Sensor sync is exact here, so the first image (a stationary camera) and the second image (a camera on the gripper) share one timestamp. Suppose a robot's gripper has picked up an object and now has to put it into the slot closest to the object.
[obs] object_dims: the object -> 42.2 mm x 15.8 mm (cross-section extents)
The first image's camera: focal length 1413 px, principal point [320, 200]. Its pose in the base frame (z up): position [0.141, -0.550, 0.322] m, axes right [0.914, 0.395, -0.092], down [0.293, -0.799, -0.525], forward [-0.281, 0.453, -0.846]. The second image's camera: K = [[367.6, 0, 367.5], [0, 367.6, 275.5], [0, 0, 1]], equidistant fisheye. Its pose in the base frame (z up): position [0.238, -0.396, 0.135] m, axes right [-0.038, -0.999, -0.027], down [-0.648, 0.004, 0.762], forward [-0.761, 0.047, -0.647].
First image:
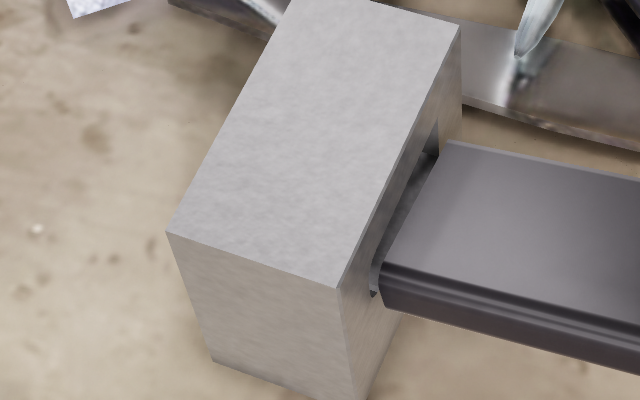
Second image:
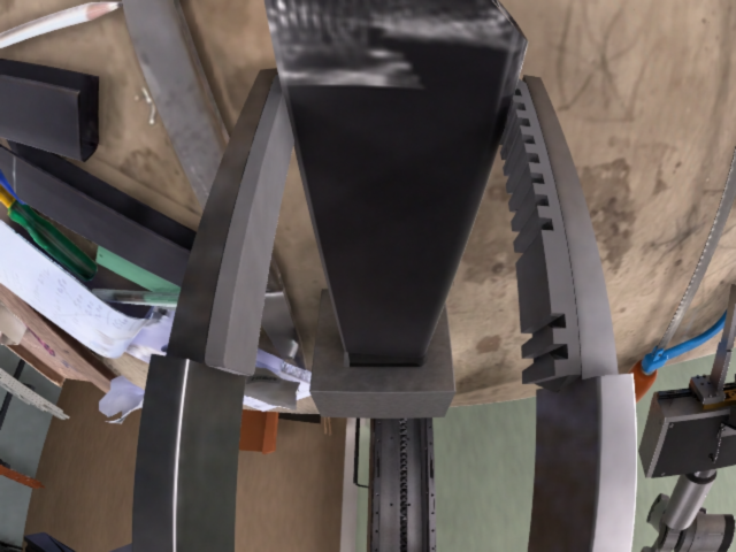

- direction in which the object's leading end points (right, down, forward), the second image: [0.02, 0.49, 0.87]
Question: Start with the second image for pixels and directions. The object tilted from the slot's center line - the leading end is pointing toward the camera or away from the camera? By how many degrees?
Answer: away, 11°
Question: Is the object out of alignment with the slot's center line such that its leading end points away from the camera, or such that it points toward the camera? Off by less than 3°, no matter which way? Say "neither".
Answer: away
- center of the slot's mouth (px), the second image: [385, 352]
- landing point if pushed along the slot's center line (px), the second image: [386, 344]
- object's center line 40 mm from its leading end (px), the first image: [582, 265]
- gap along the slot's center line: 3.4 mm
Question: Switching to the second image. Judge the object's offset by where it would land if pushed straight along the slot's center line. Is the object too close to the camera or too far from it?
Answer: Too far
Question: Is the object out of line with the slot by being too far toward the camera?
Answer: No
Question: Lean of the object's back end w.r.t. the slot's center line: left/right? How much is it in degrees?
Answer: right, 1°
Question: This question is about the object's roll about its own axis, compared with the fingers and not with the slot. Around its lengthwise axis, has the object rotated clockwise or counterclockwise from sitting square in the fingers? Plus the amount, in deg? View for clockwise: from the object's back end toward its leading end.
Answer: clockwise, 2°
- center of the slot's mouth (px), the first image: [404, 210]
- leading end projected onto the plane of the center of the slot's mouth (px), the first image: [405, 222]
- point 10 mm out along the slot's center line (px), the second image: [385, 343]
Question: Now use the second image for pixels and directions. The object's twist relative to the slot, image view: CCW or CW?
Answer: CW
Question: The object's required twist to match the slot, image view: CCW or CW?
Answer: CCW
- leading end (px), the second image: [386, 341]
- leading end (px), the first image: [418, 227]
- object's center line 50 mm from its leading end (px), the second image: [389, 299]
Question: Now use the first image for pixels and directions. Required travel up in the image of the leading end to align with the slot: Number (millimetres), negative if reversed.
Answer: 2.7
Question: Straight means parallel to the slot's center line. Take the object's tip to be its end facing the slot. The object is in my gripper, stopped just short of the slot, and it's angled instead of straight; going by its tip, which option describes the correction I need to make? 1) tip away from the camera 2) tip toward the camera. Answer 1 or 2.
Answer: 2
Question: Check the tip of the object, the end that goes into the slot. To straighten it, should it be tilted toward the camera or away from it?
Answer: Toward the camera
